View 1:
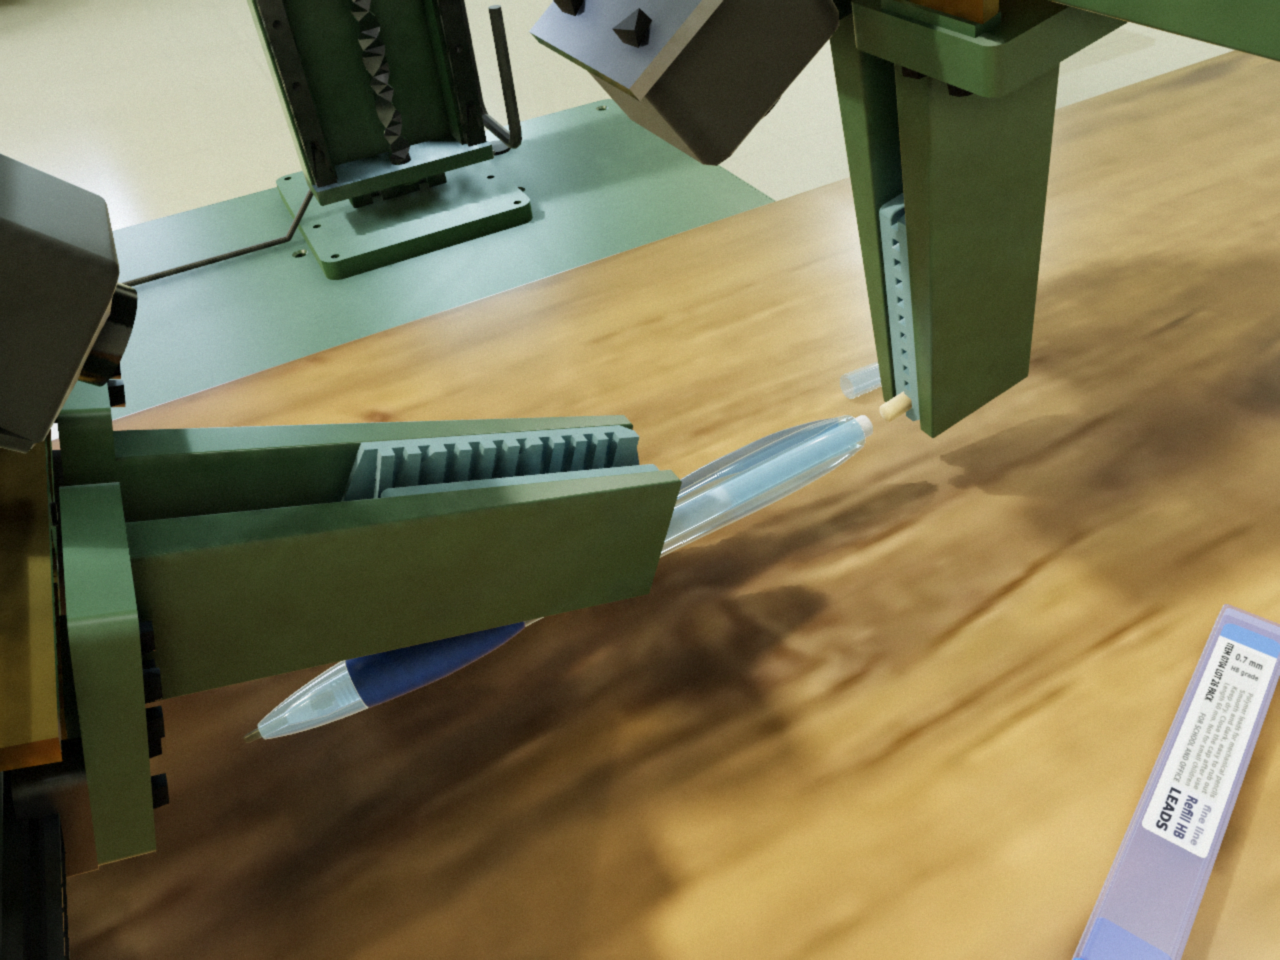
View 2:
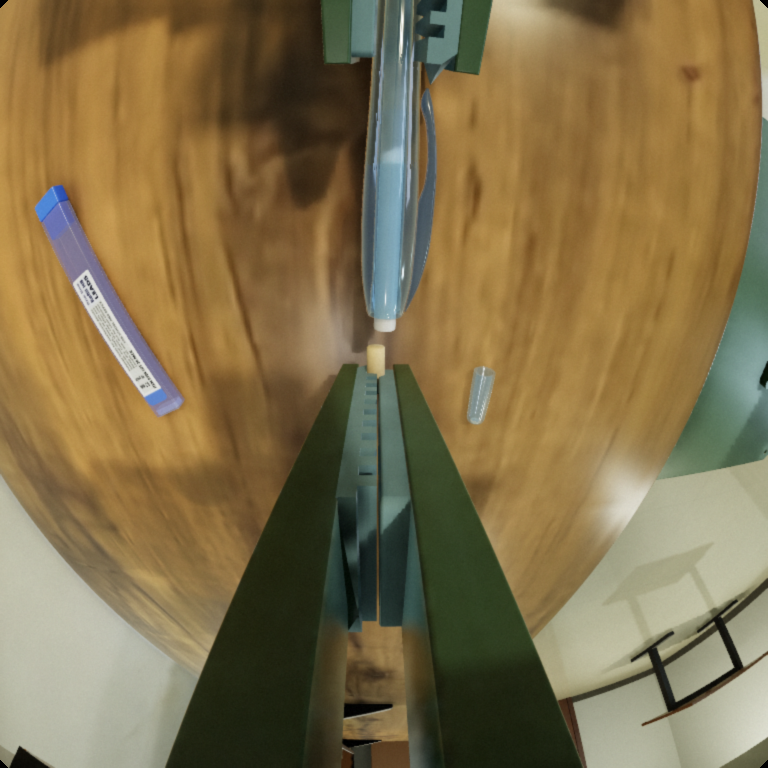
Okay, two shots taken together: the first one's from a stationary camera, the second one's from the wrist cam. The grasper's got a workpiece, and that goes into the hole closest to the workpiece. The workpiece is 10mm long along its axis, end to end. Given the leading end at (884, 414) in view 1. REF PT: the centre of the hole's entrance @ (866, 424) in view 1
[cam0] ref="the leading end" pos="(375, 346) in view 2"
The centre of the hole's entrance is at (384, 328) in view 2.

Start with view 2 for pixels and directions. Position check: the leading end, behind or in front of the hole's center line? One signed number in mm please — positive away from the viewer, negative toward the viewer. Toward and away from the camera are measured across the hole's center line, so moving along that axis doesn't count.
-2.2
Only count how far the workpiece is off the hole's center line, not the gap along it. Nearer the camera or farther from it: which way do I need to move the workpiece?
Farther from it.
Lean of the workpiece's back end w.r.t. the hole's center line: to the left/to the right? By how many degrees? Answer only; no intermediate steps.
right, 1 degree
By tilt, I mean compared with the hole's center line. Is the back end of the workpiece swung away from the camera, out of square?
No
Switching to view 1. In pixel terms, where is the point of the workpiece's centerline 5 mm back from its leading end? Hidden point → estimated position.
(905, 401)
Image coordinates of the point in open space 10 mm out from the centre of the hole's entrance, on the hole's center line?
(908, 403)
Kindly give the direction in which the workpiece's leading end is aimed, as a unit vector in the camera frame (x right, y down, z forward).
[-0.84, 0.51, -0.18]
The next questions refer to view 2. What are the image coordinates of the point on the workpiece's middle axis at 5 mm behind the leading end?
(375, 370)
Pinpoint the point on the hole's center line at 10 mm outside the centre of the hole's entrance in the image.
(382, 374)
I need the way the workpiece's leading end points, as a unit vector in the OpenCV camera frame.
[0.01, -0.94, -0.34]
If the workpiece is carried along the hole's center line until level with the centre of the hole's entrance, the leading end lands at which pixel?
(376, 331)
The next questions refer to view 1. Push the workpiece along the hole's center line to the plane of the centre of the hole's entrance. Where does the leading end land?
(872, 420)
